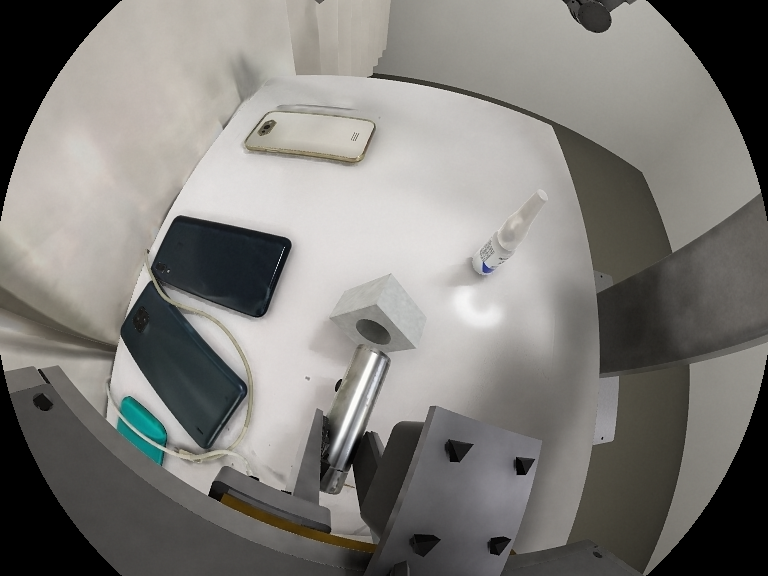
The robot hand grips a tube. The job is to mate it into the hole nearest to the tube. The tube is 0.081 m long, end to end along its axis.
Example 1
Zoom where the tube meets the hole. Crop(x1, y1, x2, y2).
crop(290, 290, 540, 540)
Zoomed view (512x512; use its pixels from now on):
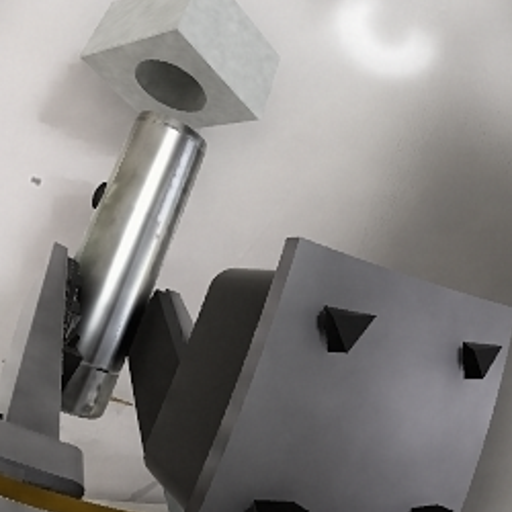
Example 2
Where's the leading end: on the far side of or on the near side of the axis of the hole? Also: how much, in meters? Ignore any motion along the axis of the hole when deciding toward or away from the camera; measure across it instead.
0.0016 m to the near side
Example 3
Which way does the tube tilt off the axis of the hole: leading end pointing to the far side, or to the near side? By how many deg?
9 degrees to the near side
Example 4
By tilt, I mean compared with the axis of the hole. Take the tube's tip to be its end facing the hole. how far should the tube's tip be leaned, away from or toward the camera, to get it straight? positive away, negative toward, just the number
+9°
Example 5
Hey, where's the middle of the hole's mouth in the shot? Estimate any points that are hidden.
(170,87)
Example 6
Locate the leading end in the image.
(173,131)
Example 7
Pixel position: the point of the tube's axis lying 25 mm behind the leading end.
(138,211)
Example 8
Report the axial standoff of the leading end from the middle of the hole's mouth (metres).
0.0144
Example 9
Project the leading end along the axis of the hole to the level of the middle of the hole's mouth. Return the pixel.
(190,92)
